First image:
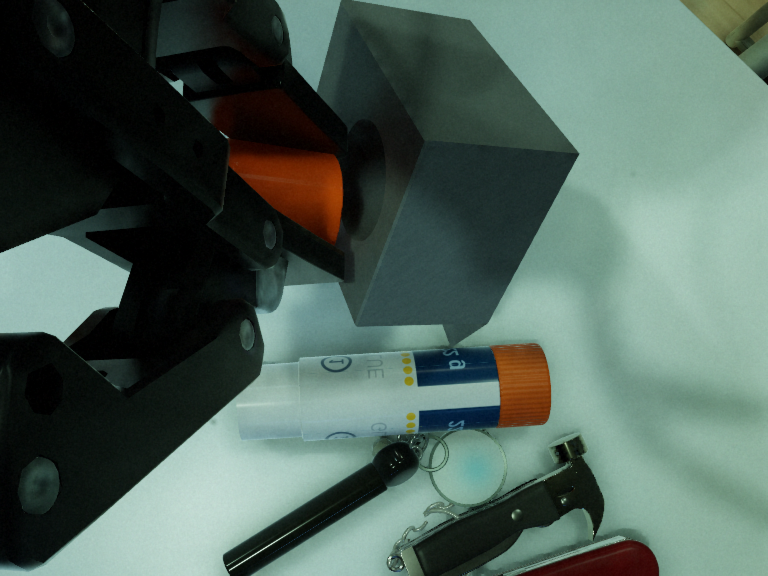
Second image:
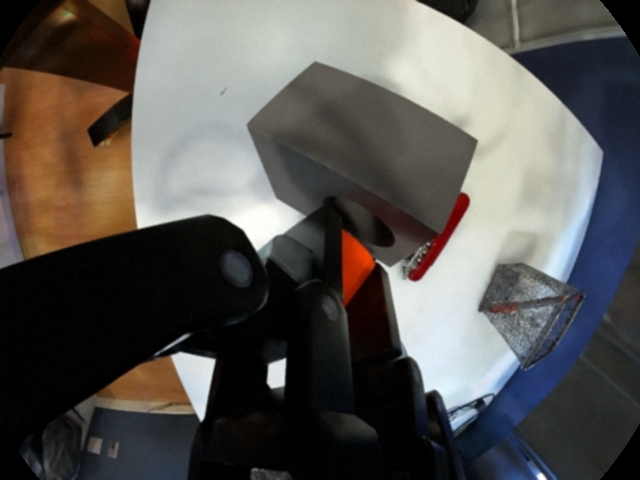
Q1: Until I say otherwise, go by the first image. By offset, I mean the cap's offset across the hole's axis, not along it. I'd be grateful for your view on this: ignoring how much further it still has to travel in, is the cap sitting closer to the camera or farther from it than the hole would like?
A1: farther

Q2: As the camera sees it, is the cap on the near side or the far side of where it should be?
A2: the far side

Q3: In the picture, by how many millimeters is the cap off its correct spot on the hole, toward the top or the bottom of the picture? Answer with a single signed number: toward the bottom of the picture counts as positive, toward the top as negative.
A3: +7 mm

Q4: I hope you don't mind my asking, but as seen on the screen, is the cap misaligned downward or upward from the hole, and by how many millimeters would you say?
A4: Downward, 7 mm

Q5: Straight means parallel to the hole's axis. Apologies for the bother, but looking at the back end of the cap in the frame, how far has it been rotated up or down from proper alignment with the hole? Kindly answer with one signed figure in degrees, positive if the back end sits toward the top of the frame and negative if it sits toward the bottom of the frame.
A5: +5°

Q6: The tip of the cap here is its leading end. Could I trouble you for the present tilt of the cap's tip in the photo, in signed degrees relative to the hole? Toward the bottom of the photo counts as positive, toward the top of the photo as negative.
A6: +5°

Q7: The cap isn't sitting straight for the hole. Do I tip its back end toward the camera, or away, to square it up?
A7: Toward

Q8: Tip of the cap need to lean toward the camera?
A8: No
